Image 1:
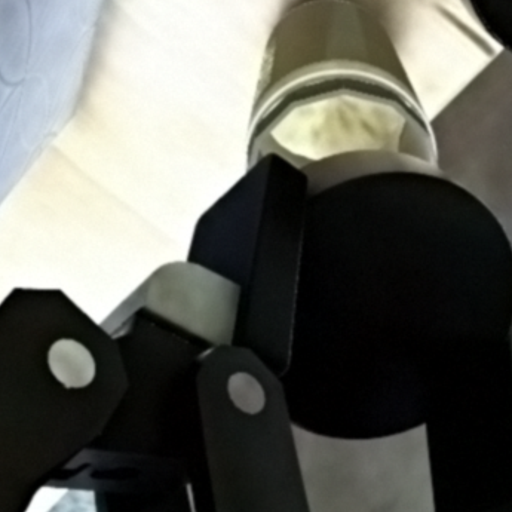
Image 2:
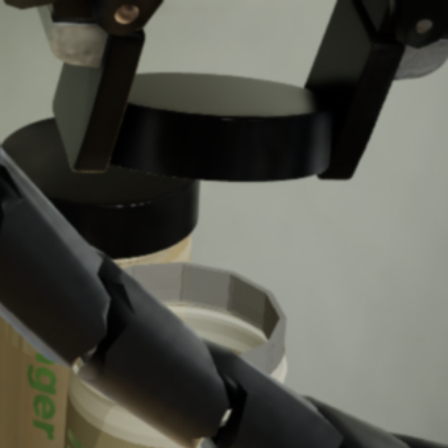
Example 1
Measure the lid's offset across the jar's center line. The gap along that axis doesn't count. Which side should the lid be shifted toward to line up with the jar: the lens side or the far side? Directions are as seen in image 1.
the lens side
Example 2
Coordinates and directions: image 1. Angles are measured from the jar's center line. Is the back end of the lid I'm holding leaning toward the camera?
Yes.
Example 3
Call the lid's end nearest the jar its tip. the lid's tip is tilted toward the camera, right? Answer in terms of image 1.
no
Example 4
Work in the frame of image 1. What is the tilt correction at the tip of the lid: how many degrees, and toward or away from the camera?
5.3° toward the camera
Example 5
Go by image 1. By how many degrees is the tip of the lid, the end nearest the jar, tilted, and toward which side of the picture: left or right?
14.2° to the left
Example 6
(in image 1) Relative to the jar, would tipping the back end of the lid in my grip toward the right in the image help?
No
